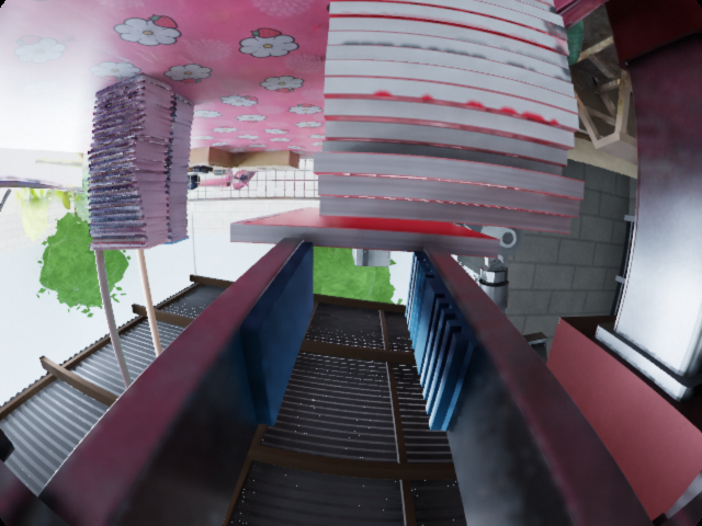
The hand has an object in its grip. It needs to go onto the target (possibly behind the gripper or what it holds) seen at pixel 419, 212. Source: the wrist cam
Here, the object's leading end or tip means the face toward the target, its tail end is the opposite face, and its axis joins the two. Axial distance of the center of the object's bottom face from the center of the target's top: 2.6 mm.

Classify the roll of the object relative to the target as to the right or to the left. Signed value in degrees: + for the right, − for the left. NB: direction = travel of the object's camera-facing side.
0
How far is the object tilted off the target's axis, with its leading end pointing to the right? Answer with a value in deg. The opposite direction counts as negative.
1
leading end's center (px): [364, 215]
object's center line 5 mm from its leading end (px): [363, 225]
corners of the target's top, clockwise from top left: [317, 217], [345, 205], [457, 212], [571, 235]
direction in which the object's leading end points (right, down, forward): [0.05, -0.97, -0.22]
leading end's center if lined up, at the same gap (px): [419, 218]
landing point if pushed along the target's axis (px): [364, 209]
